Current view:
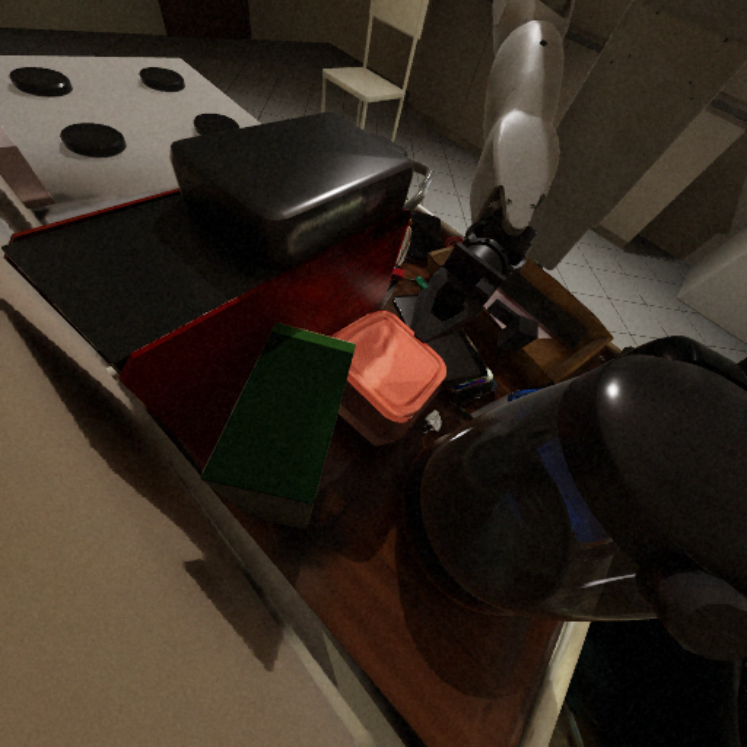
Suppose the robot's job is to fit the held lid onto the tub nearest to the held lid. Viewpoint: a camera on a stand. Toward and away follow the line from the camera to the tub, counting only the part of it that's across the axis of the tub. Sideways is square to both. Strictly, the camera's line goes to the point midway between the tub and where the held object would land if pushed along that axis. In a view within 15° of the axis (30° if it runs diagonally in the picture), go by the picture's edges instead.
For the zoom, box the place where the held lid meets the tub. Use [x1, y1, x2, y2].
[250, 310, 470, 530]
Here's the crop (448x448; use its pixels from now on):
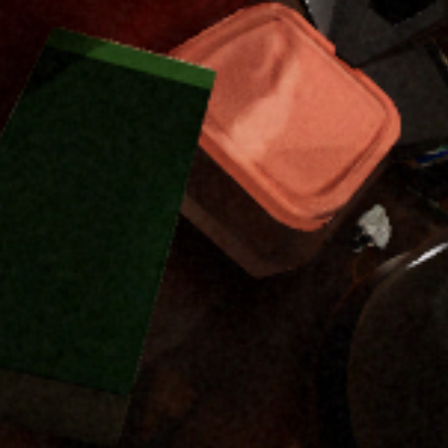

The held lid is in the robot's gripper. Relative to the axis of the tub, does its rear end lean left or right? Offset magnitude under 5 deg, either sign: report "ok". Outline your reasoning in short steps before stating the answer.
Bottom at (283, 106)
10 mm back along its center line: (293, 94)
If it were straight, that would be at (289, 95)
The difference has a component of 3.7 px right
At about 2.1 px/mm, that's 3.7 / 2.1 = 1.8 mm
Its rear end leans asin(1.8 / 10) = 10° that way, so its bottom points left
Answer: Right

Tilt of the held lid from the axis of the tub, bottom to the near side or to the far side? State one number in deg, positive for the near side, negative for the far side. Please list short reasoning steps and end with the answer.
Bottom at (283, 106)
10 mm back along its center line: (293, 94)
If it were straight, that would be at (289, 95)
The difference has a component of 2.8 px to the far side
At about 1.65 px/mm, that's 2.8 / 1.65 = 1.7 mm
Its rear end leans asin(1.7 / 10) = 10° that way, so its bottom points to the near side
Answer: 10

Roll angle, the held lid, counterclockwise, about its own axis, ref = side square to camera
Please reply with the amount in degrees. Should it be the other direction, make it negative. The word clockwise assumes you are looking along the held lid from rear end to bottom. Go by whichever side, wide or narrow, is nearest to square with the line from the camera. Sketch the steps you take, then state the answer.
Across its bottom, its midline runs from (207, 34) to (363, 181)
Square to the camera, that would run from (199, 39) to (368, 173)
So it's rolled about 7° clockwise
Answer: -7

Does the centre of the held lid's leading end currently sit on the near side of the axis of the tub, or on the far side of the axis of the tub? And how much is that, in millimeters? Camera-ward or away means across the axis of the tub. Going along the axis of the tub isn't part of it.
Far side, 12.7 mm

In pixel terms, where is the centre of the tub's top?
(275, 148)

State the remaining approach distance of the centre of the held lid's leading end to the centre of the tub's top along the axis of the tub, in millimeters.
Hard to tell at this size: probably 5 to 36 mm. A closer look would settle it.

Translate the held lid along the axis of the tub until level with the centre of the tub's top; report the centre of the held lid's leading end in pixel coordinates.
(275, 125)
